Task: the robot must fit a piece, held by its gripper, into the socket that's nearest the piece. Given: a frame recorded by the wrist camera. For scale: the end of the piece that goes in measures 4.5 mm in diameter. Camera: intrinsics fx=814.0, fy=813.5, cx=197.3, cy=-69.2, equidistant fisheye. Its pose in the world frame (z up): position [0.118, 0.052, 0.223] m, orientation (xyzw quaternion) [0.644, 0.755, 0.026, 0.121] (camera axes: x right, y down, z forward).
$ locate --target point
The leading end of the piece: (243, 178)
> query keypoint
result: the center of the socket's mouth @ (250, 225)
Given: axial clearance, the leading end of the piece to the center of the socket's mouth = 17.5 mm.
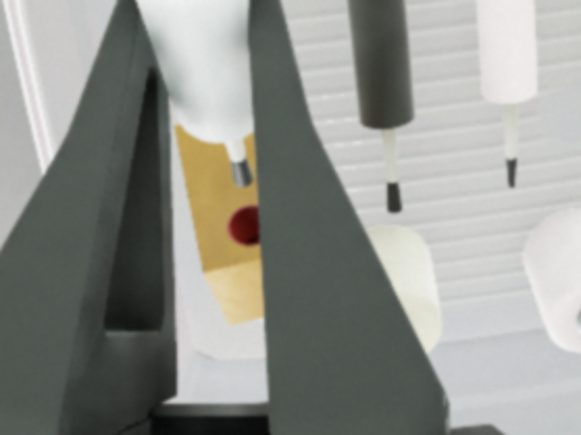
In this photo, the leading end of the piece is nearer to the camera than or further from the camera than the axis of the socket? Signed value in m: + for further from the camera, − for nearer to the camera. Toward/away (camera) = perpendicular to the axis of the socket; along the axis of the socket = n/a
0.0025

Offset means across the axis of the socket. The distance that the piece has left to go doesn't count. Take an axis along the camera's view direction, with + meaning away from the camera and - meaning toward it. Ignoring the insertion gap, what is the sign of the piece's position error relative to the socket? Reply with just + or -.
+
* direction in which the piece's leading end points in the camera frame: [0.17, 0.71, 0.68]
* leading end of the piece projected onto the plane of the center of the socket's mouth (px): (255, 214)

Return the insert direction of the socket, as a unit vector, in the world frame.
[0.82, 0.24, -0.52]
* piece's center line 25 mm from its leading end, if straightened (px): (223, 116)
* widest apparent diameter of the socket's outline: 44 px
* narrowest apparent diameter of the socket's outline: 37 px

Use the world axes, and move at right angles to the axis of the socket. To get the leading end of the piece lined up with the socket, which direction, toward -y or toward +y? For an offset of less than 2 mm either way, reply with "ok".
ok
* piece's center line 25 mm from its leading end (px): (227, 118)

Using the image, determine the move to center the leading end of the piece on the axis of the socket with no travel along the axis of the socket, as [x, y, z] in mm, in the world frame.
[1.7, -0.5, 2.5]

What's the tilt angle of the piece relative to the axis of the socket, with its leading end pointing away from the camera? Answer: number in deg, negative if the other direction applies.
2

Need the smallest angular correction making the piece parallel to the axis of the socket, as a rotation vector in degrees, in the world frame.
[1, -1, 2]

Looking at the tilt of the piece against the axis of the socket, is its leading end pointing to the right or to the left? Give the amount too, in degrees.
1 degree left

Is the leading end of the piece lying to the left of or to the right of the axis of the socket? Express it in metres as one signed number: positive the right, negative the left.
0.0018

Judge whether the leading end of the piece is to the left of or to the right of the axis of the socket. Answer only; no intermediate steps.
right
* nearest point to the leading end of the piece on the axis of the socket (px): (238, 190)
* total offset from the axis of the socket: 0.0030 m
